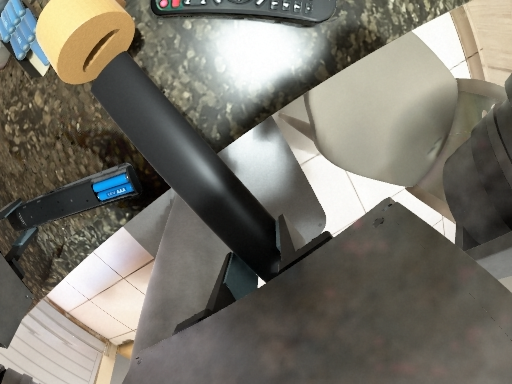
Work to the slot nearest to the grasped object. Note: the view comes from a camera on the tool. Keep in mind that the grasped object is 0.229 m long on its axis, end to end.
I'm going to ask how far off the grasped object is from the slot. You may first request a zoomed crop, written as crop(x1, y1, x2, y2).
crop(0, 0, 300, 300)
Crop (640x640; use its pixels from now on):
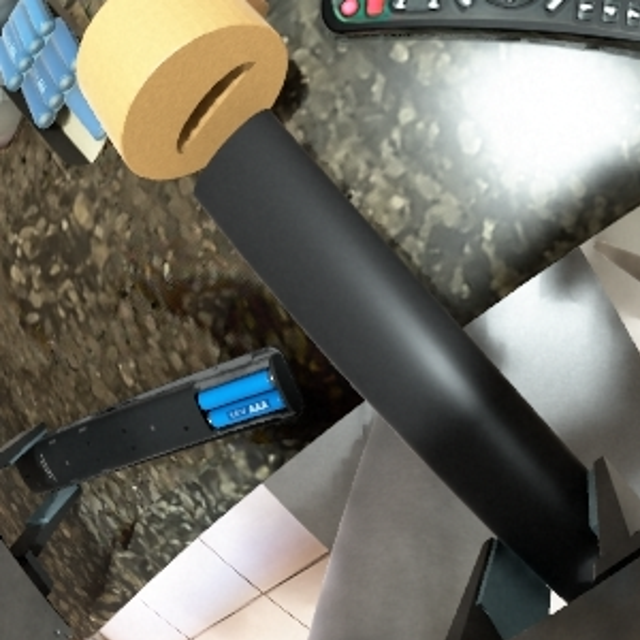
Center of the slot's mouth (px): (207, 106)
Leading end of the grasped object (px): (223, 152)
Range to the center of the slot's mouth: 19.5 cm
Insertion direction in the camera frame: [-0.65, -0.74, -0.15]
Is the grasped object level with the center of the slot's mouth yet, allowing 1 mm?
No
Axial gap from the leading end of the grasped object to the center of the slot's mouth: 18 mm
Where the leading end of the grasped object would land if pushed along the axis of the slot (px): (198, 120)
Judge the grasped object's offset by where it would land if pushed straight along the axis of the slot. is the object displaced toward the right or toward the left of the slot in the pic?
toward the left
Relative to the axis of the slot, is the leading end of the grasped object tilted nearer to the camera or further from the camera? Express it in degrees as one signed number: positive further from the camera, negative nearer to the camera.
-4
